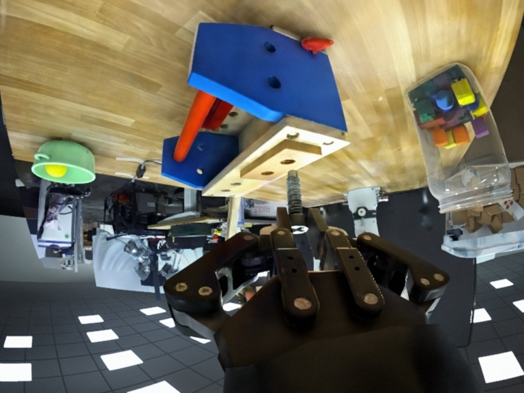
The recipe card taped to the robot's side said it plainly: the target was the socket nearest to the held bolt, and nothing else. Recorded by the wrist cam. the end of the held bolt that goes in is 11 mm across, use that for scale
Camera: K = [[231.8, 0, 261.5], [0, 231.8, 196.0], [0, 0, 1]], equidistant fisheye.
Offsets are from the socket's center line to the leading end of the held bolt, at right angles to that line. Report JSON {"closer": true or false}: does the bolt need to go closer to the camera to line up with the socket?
{"closer": false}
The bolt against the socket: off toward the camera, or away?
toward the camera
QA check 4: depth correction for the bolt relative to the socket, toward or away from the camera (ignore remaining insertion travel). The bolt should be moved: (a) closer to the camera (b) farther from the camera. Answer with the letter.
b
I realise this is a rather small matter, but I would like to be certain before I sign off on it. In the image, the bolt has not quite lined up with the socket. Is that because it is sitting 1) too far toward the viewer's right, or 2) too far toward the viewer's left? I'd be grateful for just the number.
1
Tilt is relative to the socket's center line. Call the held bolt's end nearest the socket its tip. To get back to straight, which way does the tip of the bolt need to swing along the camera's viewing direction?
Toward the camera
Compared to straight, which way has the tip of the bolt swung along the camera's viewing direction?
Away from the camera
